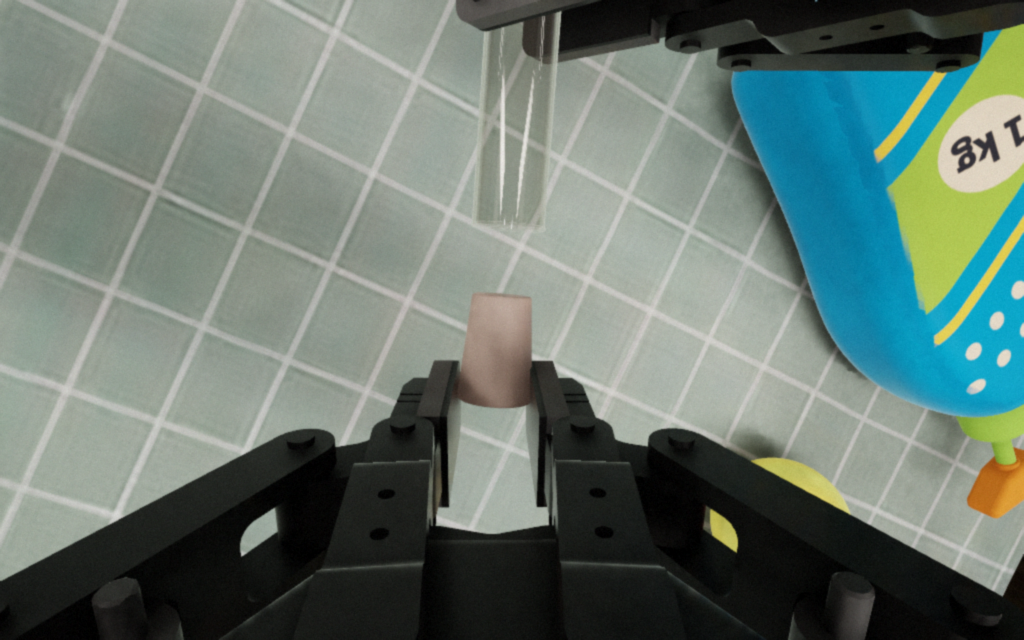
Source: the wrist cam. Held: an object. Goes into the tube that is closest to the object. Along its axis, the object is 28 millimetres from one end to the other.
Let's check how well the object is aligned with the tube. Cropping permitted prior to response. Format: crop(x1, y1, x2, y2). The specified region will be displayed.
crop(340, 170, 620, 450)
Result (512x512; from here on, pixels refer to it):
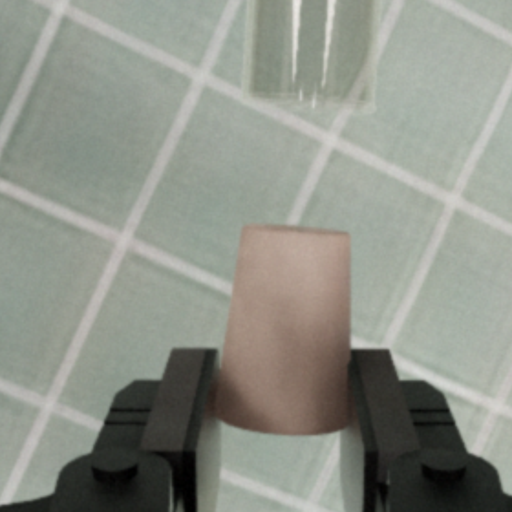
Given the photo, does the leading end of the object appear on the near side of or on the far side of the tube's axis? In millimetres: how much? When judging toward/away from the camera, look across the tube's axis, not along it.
Hard to tell from this view: probably between 21 mm to the near side and 1 mm to the far side. A closer look or another angle would help.
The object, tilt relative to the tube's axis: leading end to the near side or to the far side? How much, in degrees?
1° to the far side
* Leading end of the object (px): (296, 228)
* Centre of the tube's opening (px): (307, 108)
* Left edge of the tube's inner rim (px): (248, 103)
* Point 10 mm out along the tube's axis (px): (302, 178)
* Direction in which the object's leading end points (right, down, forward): [0.08, -0.99, -0.09]
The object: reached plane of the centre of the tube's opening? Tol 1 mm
No
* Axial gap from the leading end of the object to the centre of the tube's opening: 17 mm
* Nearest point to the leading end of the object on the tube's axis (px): (298, 226)
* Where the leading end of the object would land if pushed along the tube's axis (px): (305, 106)
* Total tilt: 1°
